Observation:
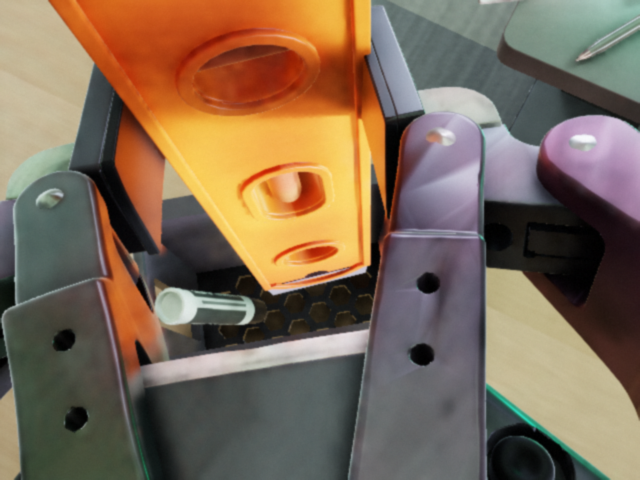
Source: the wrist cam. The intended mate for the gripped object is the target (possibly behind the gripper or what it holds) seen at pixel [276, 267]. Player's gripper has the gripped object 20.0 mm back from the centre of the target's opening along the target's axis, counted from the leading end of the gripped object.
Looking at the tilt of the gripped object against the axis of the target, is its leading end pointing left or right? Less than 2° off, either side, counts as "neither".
neither
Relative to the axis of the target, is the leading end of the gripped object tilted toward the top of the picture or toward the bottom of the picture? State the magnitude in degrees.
down, 1°
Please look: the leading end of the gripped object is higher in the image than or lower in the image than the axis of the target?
lower
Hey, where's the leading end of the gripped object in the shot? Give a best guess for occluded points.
[315, 274]
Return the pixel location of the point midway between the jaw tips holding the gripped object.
[249, 61]
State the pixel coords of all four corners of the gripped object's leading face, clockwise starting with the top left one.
[266, 276], [360, 254], [365, 272], [270, 296]
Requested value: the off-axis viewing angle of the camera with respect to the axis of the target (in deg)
12°
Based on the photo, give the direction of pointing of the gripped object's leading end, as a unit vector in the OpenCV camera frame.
[0.04, 0.26, 0.97]
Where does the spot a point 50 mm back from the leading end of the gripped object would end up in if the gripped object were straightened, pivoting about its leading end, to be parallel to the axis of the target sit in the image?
[310, 249]
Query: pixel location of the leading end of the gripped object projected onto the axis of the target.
[272, 258]
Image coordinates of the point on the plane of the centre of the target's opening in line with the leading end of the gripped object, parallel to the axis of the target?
[317, 282]
